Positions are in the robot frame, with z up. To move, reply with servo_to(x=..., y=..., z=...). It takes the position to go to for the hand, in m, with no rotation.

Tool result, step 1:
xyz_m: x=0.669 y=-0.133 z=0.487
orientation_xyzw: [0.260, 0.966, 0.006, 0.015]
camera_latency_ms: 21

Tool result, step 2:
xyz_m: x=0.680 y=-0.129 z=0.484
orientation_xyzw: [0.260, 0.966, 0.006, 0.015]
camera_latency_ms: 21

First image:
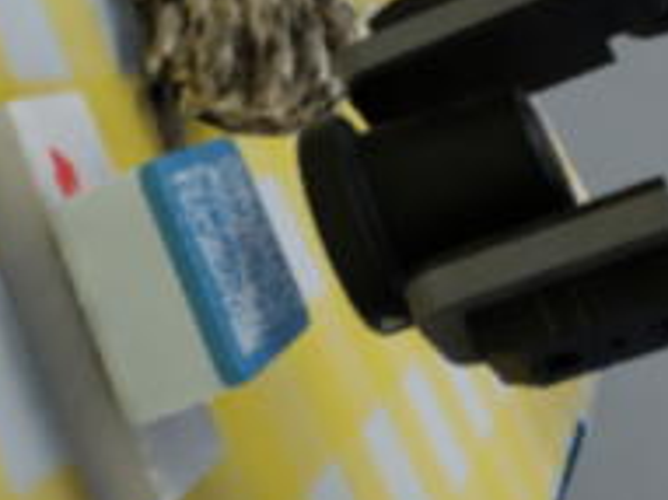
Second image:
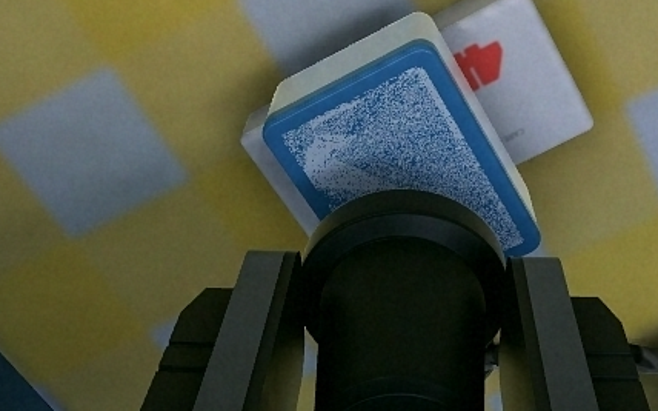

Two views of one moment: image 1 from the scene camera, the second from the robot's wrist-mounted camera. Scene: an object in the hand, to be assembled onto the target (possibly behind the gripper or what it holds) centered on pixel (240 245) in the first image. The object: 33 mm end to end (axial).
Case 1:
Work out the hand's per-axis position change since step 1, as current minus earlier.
x=0.011 y=0.004 z=-0.003
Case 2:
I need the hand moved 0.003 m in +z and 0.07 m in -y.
servo_to(x=0.680, y=-0.199, z=0.487)
